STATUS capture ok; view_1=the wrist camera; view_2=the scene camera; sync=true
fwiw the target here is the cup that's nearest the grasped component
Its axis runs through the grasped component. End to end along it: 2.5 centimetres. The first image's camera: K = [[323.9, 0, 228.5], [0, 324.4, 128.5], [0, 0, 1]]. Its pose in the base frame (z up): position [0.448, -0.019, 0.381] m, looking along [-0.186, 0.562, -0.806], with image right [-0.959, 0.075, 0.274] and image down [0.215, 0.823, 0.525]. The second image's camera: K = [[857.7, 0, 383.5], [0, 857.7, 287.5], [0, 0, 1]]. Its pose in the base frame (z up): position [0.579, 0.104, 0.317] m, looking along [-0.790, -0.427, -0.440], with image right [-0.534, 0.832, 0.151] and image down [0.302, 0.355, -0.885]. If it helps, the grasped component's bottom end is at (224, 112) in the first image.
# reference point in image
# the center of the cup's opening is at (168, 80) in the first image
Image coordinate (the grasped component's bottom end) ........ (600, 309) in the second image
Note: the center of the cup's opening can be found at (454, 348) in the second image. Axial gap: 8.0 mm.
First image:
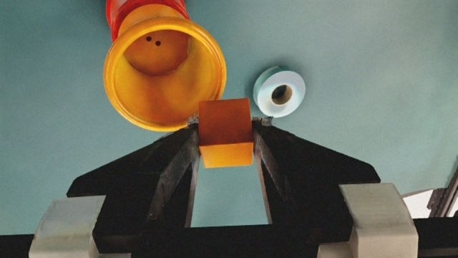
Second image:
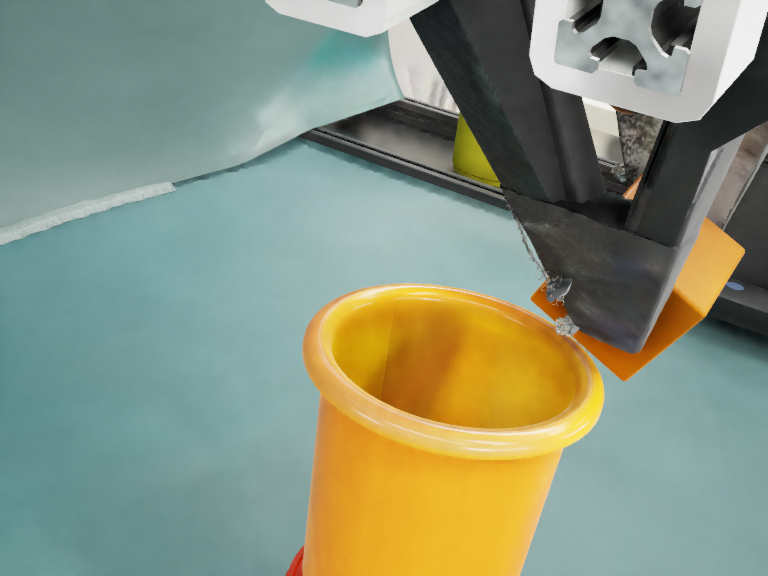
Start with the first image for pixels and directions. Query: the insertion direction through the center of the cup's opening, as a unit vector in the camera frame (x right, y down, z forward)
[-0.27, -0.53, 0.81]

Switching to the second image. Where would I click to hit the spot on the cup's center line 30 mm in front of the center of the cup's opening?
(485, 207)

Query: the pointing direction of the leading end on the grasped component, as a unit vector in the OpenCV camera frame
[-0.37, 0.55, 0.75]

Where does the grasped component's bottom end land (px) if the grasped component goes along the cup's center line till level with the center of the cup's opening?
(590, 342)

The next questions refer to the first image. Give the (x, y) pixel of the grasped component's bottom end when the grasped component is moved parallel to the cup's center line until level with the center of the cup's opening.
(220, 105)

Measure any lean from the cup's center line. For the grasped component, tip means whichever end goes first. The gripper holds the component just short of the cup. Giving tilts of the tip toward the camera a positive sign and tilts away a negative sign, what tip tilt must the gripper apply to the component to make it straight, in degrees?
-23°

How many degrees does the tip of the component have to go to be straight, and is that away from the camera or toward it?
23°, away from the camera

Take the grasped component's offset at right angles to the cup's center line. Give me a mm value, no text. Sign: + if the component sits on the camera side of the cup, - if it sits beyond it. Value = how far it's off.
-24.8

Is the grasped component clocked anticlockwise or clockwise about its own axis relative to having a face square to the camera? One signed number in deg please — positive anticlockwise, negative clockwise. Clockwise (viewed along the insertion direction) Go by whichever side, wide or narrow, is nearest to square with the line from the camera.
1
